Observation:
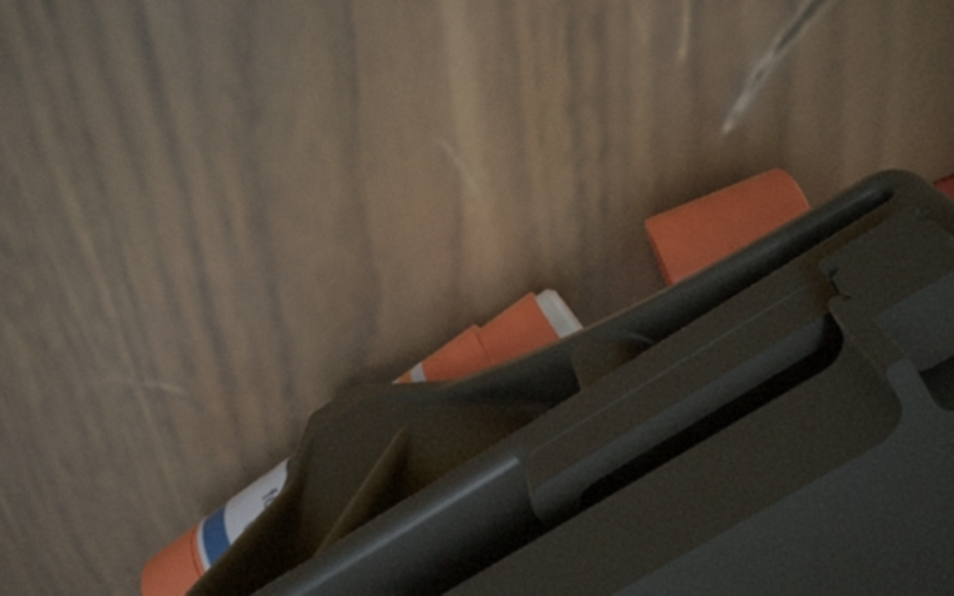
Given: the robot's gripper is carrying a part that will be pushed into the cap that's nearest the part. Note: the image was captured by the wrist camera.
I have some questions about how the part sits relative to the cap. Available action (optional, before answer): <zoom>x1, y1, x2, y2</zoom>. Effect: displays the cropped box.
<zoom>490, 190, 760, 460</zoom>
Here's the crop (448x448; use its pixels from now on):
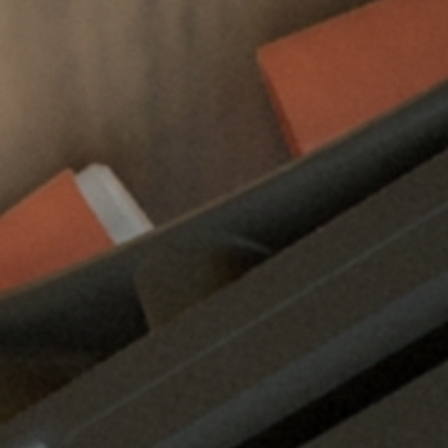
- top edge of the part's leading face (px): (100, 158)
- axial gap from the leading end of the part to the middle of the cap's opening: 17.8 mm
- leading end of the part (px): (154, 234)
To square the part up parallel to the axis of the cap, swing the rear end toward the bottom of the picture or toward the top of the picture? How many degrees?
up, 14°
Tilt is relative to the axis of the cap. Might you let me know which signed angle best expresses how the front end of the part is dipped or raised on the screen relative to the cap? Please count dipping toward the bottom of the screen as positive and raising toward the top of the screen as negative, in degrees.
-14°
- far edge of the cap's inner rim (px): (295, 160)
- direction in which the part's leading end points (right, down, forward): [0.81, -0.58, -0.11]
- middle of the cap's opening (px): (299, 158)
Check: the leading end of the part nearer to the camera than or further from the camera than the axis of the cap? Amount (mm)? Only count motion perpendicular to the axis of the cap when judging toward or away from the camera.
Unclear from this view: somewhere between 6.0 mm nearer and 20.0 mm further. A closer look or another angle would help.
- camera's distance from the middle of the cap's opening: 18.5 cm
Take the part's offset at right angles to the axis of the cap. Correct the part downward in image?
No
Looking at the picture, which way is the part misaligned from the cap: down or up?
Down
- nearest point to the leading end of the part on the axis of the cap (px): (148, 217)
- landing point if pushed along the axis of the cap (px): (306, 175)
